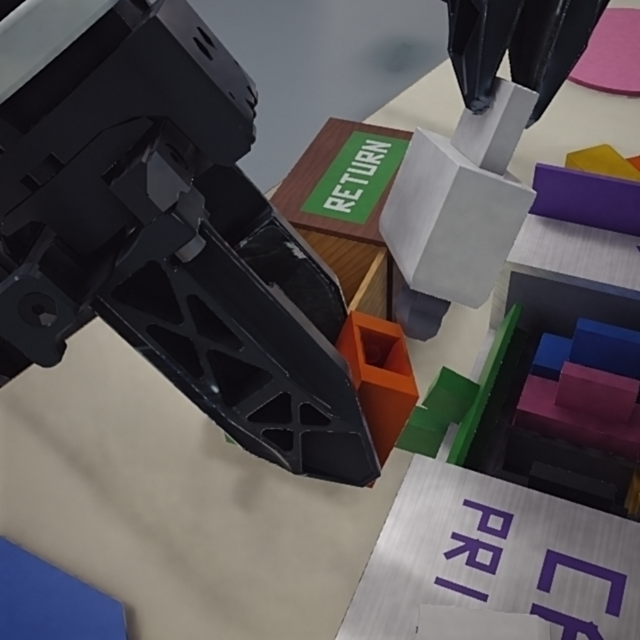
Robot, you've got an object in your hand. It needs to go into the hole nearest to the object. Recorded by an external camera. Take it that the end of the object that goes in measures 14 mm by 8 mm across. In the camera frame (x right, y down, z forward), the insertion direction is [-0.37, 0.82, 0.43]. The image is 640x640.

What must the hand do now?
Swing the object's tail end 3 degrees right and 6 degrees toward the camera, pivoting on its leading end. Shift the object 3.6 mm left and 1.2 mm toward the camera. Then slide it straight in.
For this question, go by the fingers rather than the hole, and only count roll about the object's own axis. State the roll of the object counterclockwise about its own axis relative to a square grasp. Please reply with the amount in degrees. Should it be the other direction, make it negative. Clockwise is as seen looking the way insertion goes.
0
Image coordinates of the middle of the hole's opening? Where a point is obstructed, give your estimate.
(382, 351)
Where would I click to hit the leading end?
(410, 330)
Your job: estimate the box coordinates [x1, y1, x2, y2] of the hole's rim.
[359, 327, 407, 375]
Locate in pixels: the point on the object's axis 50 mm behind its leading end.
(499, 125)
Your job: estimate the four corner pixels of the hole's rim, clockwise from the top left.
(359, 327), (397, 340), (407, 375), (366, 363)
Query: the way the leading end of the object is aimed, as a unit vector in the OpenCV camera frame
[-0.34, 0.88, 0.33]
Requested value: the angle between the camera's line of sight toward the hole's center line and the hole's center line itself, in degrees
64 degrees
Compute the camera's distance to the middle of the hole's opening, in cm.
20.1 cm
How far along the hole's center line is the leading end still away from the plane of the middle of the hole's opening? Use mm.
7.4 mm
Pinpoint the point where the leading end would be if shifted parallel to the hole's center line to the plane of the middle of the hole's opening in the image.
(397, 355)
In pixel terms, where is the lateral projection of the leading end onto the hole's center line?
(395, 325)
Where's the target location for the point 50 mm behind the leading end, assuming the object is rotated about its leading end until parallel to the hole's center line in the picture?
(509, 133)
